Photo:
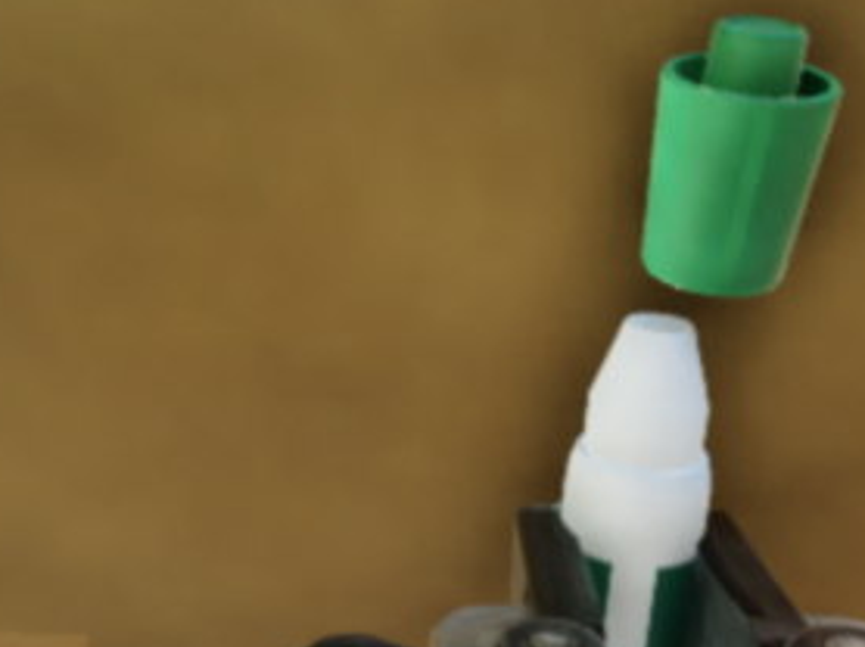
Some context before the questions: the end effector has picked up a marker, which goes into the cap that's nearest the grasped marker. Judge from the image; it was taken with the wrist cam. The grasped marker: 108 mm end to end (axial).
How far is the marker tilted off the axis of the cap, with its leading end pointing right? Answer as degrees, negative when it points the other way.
-3
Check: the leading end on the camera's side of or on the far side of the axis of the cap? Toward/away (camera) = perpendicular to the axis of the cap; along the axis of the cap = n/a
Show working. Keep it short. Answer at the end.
Leading end at (659, 322), cap at (710, 268)
Gap along the axis ≈ 6.3 mm
Pushed straight in, it lands at (668, 274)
Its miss has a component of 13.0 px towards the camera
Scale that way ≈ 3.26 px/mm
Offset = 13.0 / 3.26 = 4.0 mm
Final answer: Camera's side
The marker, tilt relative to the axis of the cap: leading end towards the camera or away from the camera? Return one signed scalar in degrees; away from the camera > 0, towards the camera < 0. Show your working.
Leading end at (659, 322)
30 mm back along its center line: (628, 546)
If it were straight, that would be at (619, 527)
The difference has a component of 19.4 px towards the camera
At about 4.33 px/mm, that's 19.4 / 4.33 = 4.5 mm
Its rear end leans asin(4.5 / 30) = 9° that way, so its leading end points away from the camera
Final answer: +9
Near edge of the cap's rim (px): (706, 292)
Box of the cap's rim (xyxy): [648, 244, 773, 294]
